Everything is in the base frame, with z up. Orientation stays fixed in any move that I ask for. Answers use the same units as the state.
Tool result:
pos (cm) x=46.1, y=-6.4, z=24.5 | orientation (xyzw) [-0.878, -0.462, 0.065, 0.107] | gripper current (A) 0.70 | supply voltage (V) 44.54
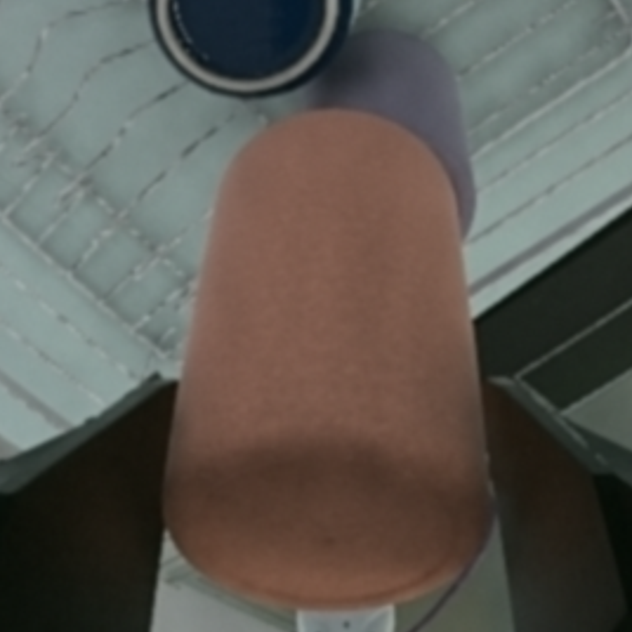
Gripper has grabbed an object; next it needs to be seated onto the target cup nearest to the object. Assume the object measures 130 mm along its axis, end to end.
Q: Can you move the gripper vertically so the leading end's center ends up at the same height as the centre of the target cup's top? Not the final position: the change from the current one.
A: x=0.0, y=0.0, z=-0.4
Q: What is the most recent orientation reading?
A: [-0.878, -0.462, 0.065, 0.107]
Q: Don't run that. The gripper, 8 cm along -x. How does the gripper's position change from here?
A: x=-8.0, y=0.0, z=0.0
